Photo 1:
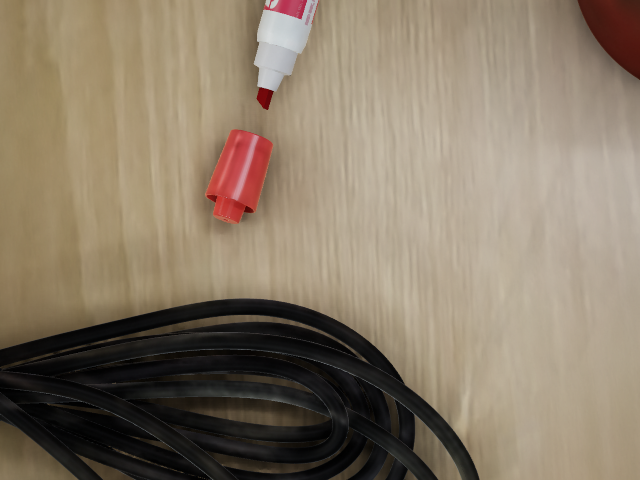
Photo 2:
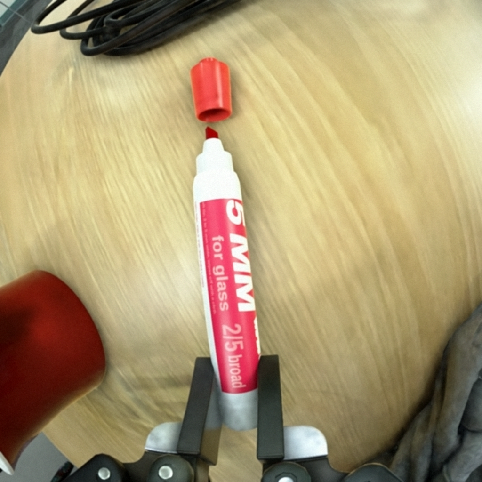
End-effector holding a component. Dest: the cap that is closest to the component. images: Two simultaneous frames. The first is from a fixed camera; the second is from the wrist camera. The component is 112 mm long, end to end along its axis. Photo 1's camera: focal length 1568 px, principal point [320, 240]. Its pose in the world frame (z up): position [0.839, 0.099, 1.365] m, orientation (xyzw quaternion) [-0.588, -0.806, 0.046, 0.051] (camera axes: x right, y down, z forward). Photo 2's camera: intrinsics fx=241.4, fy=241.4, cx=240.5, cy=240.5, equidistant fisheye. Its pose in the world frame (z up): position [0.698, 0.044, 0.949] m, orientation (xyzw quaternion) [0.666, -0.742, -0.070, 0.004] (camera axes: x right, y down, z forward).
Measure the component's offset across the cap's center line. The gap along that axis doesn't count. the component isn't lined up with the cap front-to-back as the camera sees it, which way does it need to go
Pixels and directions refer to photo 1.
back, away from the camera
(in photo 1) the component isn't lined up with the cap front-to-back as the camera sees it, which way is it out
forward, toward the camera
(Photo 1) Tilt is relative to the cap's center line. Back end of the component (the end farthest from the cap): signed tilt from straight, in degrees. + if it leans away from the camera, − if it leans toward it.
-10°
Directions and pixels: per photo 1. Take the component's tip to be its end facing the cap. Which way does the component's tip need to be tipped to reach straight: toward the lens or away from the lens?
Toward the lens, by 10°.
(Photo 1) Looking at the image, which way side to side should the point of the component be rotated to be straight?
Left
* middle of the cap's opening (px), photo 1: [252, 137]
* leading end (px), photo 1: [262, 108]
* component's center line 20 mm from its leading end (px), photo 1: [280, 49]
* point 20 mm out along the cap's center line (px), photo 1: [270, 81]
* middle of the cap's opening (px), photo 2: [213, 115]
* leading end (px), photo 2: [209, 128]
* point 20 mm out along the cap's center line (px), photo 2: [218, 159]
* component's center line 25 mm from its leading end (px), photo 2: [214, 188]
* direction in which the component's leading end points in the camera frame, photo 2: [-0.11, -0.99, 0.08]
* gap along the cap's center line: 9 mm
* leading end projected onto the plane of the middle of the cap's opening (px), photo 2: [207, 108]
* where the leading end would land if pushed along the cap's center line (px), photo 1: [254, 133]
